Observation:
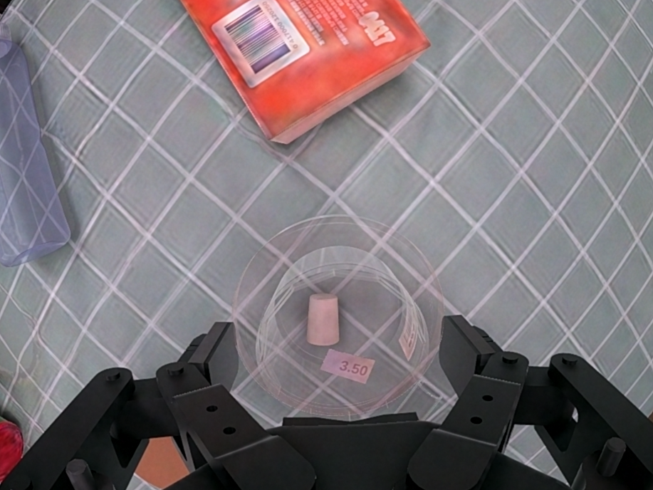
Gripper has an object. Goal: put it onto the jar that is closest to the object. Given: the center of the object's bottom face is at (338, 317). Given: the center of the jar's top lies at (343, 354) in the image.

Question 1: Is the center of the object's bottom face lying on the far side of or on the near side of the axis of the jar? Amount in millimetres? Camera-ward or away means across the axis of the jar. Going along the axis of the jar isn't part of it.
near side, 21.9 mm

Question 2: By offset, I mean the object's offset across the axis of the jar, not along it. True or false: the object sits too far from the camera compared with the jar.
False
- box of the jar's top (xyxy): [260, 273, 424, 421]
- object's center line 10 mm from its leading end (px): (339, 327)
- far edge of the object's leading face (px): (346, 403)
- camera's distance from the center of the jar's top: 16.9 cm
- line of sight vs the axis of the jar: 26°
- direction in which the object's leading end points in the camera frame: [0.04, -0.16, 0.99]
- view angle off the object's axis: 21°
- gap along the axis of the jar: 10.4 mm
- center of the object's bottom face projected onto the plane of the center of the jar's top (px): (337, 309)
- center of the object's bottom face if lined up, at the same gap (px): (344, 365)
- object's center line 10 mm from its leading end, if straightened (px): (339, 326)
